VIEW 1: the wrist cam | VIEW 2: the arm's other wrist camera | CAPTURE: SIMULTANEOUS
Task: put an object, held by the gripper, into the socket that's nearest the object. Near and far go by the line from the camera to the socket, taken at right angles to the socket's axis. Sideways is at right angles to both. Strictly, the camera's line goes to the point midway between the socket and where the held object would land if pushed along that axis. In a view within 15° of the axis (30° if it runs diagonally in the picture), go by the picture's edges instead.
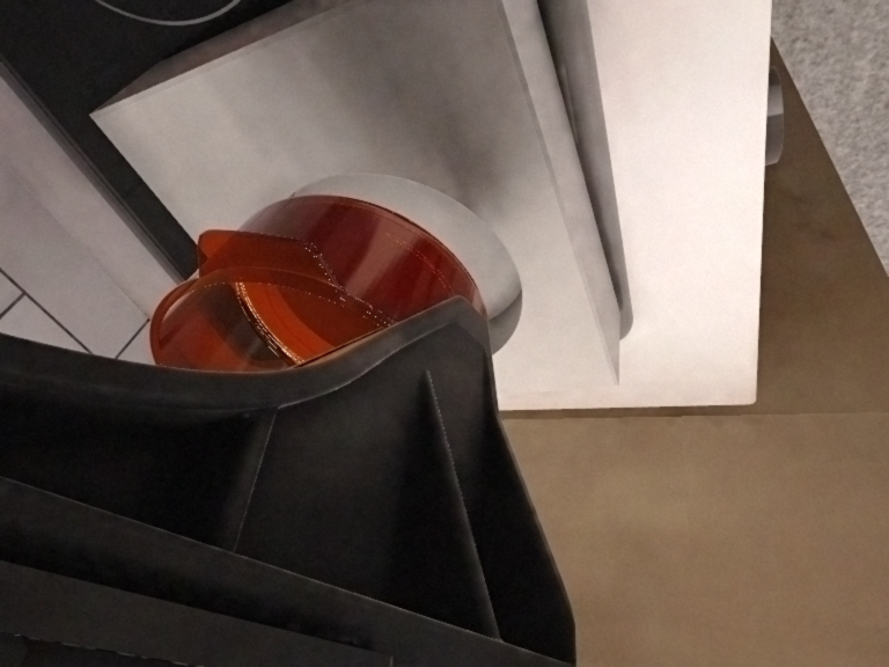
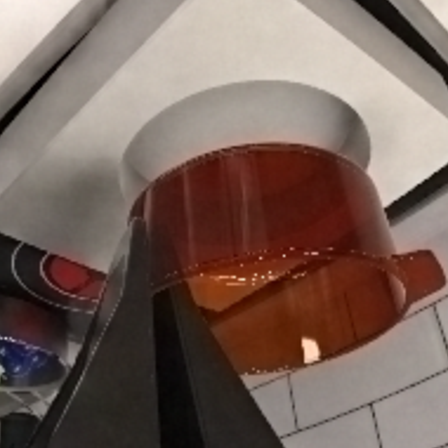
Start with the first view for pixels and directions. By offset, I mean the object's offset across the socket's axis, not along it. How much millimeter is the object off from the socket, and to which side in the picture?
6.6 mm to the left

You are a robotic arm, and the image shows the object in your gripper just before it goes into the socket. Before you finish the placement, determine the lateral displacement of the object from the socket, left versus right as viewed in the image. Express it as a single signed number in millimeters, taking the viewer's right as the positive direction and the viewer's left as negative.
-6.6 mm

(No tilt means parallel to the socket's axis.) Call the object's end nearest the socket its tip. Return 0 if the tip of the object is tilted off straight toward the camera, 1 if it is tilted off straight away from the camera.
1

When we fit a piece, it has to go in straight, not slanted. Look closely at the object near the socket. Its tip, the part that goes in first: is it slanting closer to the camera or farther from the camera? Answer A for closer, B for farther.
B

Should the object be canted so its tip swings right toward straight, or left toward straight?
Left
